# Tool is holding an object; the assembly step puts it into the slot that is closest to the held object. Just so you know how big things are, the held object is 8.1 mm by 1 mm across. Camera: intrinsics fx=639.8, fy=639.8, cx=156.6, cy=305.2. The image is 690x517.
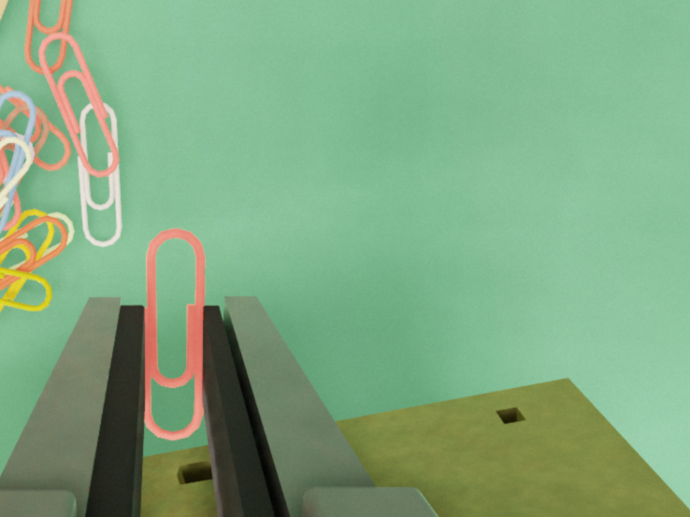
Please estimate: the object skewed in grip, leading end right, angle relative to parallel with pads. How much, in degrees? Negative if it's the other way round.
0

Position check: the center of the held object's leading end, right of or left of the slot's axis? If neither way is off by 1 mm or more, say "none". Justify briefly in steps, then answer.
Leading end at (172, 440), slot at (215, 468)
Gap along the axis ≈ 6.1 mm
Pushed straight in, it lands at (184, 474)
Its miss has a component of 31.7 px left
Scale that way ≈ 7.44 px/mm
Offset = 31.7 / 7.44 = 4.3 mm
Final answer: left

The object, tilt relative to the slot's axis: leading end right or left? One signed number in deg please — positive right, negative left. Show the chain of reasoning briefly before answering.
Leading end at (172, 440)
20 mm back along its center line: (172, 289)
If it were straight, that would be at (129, 310)
The difference has a component of 46.9 px right
At about 8.31 px/mm, that's 46.9 / 8.31 = 5.6 mm
Its tail end leans asin(5.6 / 20) = 16° that way, so its leading end points left
Final answer: -16

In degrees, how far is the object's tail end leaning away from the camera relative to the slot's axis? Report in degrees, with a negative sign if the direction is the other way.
15

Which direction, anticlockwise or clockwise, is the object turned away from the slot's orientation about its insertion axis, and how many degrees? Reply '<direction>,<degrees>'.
anticlockwise,3

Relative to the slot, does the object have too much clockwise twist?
No.

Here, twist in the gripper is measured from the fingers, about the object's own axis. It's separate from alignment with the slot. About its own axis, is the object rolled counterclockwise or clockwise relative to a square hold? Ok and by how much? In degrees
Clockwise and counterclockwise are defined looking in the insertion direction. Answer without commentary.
1° clockwise

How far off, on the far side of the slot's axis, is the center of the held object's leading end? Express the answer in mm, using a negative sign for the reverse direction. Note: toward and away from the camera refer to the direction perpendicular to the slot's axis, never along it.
0.8

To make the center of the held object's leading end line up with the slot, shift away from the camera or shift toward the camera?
toward
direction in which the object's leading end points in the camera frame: [0.01, 0.98, 0.20]
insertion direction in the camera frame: [0.26, 0.85, 0.45]
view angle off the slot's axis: 48°
